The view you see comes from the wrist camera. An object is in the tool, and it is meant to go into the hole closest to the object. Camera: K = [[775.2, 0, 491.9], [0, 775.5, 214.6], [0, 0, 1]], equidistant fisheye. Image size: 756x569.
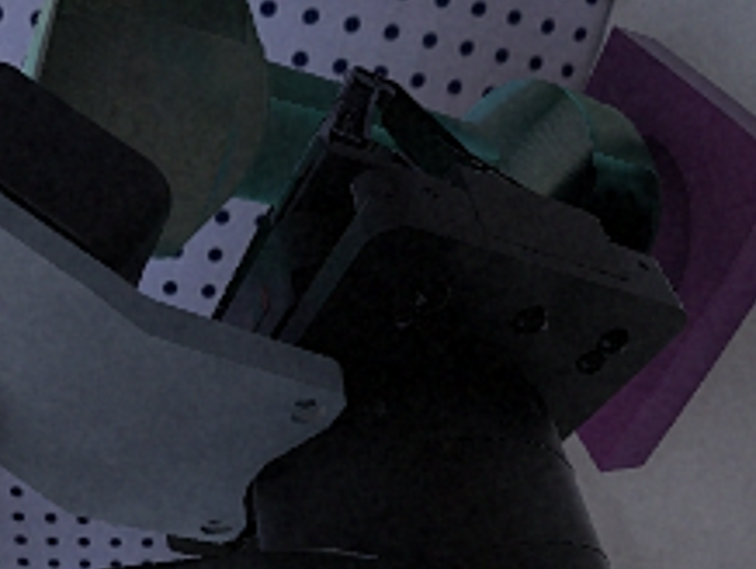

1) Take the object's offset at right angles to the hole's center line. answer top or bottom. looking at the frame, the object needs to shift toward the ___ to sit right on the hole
bottom

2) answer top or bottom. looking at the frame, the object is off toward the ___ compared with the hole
top

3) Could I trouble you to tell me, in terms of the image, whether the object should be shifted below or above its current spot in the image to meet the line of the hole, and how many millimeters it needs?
Below, 6.4 mm

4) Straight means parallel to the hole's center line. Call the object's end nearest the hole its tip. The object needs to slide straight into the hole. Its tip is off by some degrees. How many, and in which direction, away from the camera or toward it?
9 degrees, away from the camera.

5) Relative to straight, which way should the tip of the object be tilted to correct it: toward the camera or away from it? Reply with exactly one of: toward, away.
toward

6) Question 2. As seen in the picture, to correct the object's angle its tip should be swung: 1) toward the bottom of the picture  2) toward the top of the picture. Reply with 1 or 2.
2

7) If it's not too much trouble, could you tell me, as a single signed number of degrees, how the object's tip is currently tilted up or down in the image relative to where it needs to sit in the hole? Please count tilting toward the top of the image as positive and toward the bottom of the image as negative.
-5°

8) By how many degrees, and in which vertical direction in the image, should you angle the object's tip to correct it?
5° up
